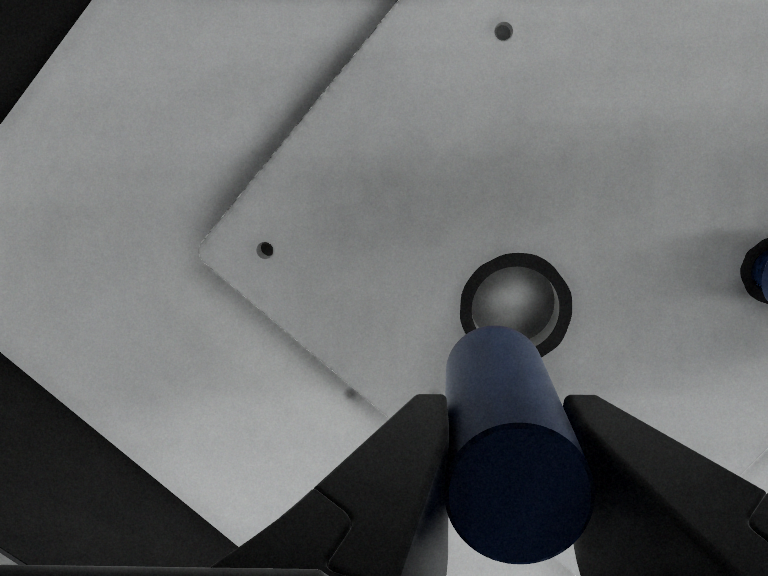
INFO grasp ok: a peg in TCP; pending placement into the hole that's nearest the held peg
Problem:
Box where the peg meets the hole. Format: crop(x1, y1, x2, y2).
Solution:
crop(310, 190, 670, 550)
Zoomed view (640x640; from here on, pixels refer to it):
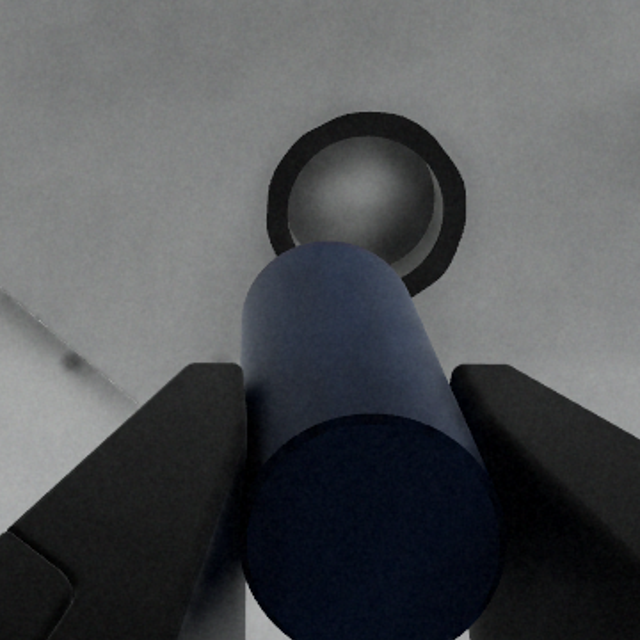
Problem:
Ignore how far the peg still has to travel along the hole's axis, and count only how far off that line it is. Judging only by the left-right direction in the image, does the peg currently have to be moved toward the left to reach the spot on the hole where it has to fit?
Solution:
No
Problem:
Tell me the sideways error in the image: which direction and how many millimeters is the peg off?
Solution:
Left, 6 mm
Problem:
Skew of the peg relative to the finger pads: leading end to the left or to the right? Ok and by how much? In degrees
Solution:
right, 1.5 deg
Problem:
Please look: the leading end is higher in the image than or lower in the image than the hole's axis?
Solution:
lower
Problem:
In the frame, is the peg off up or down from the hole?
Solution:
down
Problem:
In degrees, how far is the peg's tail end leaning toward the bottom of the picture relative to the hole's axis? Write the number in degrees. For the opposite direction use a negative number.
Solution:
-0.9
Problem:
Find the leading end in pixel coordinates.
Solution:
(327, 324)
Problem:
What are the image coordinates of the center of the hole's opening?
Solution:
(365, 213)
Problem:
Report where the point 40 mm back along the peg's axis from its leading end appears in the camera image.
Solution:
(359, 480)
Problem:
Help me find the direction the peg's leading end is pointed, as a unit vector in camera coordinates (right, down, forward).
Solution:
[0.08, -0.16, 0.98]
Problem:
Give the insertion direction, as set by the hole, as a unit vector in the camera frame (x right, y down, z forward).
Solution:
[0.06, -0.17, 0.98]
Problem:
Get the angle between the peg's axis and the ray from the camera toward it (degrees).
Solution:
15.2 deg
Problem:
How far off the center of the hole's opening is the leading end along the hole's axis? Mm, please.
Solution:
Can't tell exactly from nearly end-on: roughly 19 to 37 mm. A side view would help.
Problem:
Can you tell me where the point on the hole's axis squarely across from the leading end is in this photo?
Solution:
(392, 272)
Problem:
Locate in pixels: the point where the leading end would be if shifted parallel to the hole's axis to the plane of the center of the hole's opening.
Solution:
(311, 257)
